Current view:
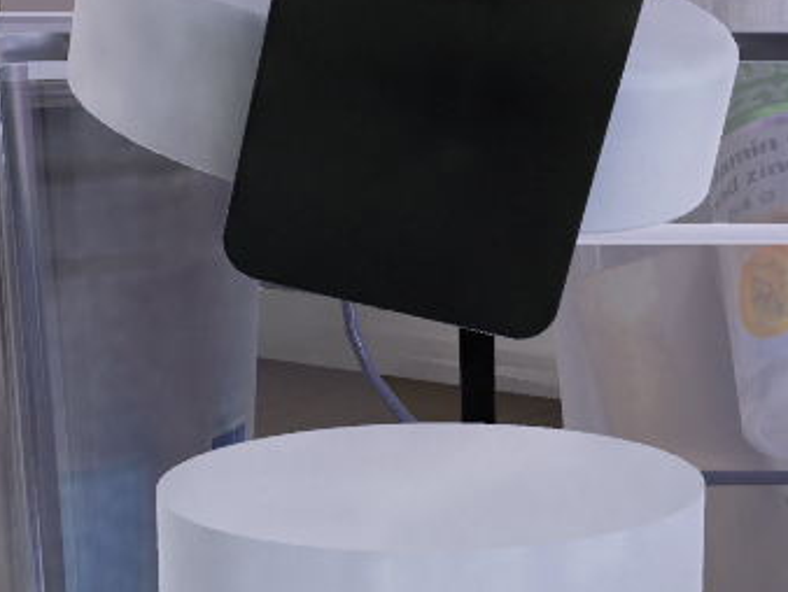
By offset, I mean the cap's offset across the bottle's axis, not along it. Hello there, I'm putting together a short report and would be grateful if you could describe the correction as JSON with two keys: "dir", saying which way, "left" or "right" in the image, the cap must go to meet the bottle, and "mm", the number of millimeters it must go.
{"dir": "right", "mm": 2.2}

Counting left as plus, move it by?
-2.2 mm

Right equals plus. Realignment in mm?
2.2 mm

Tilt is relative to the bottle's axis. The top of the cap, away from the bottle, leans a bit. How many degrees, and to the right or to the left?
11° to the right

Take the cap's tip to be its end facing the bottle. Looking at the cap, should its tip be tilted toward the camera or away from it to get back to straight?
toward

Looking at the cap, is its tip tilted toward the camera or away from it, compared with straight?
away

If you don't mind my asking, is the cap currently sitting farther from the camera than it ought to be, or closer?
farther
